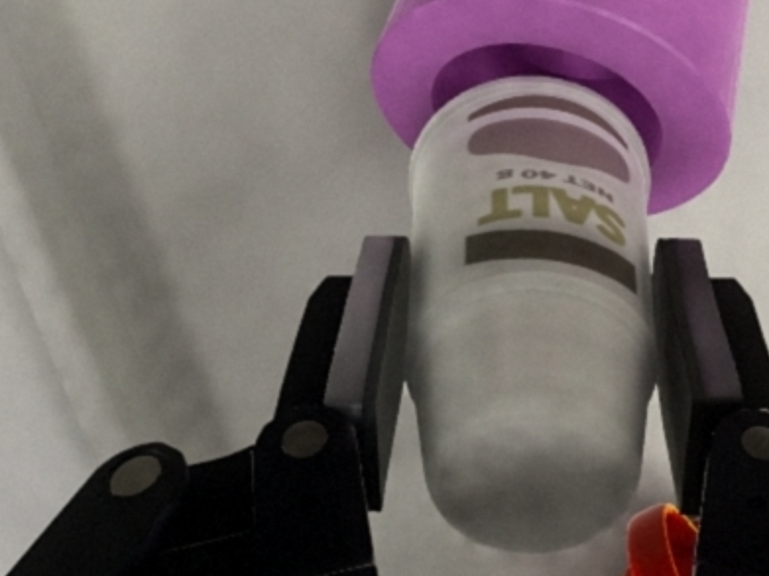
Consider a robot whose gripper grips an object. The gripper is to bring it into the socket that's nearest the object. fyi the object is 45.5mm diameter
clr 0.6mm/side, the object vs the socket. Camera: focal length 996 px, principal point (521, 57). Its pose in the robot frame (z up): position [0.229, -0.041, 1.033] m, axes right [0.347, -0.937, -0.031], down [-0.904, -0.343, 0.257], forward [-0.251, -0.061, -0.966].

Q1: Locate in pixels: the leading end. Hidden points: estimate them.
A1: (529, 179)
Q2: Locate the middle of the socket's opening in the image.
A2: (544, 122)
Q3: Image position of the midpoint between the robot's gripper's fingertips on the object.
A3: (530, 269)
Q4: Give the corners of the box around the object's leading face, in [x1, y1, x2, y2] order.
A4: [409, 74, 648, 273]
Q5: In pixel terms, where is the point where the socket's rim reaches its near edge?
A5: (564, 50)
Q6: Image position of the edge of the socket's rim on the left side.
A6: (431, 90)
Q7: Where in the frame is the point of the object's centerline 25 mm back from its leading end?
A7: (530, 264)
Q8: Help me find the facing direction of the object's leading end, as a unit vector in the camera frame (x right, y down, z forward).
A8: [0.00, -0.46, 0.89]
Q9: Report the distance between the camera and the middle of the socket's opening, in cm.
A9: 19.8 cm
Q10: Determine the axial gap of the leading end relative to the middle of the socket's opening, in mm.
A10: 13.1
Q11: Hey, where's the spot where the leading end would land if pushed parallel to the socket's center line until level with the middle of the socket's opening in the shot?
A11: (544, 124)
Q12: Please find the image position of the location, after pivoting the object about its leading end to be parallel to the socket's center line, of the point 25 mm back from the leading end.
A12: (496, 297)
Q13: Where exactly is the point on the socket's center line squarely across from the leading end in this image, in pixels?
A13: (529, 177)
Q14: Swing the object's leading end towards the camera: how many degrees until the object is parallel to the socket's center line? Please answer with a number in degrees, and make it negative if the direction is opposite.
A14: 25
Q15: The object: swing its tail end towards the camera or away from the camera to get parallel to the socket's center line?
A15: away
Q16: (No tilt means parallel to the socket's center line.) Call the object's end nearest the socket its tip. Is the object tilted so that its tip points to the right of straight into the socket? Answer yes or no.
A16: no
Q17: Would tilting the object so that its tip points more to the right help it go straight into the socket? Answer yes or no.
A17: yes
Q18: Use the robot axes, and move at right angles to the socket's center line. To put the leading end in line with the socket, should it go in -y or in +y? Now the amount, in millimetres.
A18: 0.2 mm +y
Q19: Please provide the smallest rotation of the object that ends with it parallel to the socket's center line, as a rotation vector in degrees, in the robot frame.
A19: [-5, -26, -4]
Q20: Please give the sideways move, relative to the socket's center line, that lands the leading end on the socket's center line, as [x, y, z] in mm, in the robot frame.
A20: [0.7, 0.2, 0.5]
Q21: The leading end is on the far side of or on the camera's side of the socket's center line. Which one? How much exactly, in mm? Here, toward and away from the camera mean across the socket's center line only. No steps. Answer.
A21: 0.9 mm to the far side
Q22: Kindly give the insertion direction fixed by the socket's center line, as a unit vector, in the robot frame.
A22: [0.60, 0.00, -0.80]
